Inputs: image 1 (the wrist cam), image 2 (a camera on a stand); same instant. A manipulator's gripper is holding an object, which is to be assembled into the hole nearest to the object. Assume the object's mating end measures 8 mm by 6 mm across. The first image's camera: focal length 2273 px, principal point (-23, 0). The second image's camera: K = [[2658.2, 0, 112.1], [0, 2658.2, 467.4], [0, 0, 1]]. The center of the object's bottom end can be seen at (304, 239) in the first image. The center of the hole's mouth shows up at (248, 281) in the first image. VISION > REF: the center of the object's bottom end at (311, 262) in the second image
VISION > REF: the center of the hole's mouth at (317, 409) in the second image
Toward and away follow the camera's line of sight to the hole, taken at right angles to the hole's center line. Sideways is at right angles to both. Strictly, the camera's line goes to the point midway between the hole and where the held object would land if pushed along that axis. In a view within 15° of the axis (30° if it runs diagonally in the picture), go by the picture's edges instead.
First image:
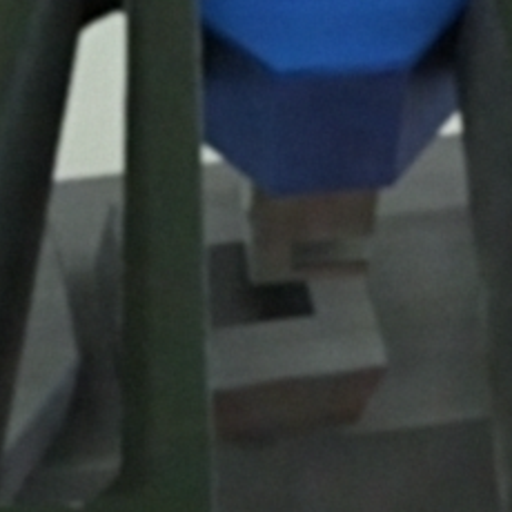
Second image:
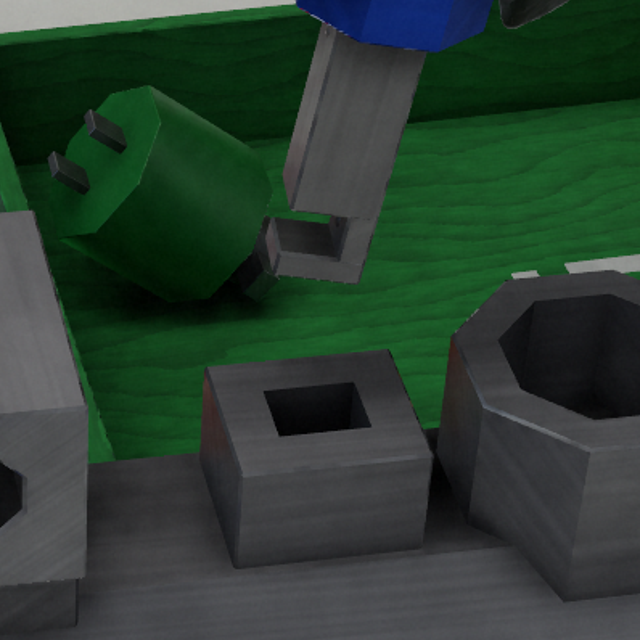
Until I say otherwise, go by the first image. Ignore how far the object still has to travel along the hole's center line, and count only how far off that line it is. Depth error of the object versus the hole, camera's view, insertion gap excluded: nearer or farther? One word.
nearer

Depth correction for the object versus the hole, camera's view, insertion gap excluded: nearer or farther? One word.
farther

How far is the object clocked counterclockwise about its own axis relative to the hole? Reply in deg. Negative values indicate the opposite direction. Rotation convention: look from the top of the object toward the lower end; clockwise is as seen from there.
-7

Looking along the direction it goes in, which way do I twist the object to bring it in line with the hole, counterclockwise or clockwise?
Twist it 7° counterclockwise.

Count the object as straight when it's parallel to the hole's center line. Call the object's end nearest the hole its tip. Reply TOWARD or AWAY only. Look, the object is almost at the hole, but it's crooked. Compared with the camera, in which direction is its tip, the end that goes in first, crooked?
AWAY

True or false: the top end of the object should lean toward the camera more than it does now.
False

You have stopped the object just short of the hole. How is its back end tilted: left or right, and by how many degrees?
Left, 8°

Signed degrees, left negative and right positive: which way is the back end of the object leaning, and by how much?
-8°
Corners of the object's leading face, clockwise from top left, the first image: (241, 204), (358, 194), (369, 276), (250, 286)
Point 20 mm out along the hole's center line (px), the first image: (298, 159)
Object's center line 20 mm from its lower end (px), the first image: (312, 114)
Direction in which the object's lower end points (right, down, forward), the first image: [0.10, 0.47, 0.88]
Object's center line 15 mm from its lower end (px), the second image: (351, 119)
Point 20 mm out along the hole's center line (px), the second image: (332, 231)
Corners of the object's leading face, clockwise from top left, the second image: (264, 239), (350, 249), (359, 287), (271, 276)
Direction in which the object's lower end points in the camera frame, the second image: [-0.18, 0.78, 0.60]
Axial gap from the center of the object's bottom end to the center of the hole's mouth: 14.3 mm
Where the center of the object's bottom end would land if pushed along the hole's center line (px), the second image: (301, 387)
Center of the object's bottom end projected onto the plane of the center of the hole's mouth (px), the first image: (268, 321)
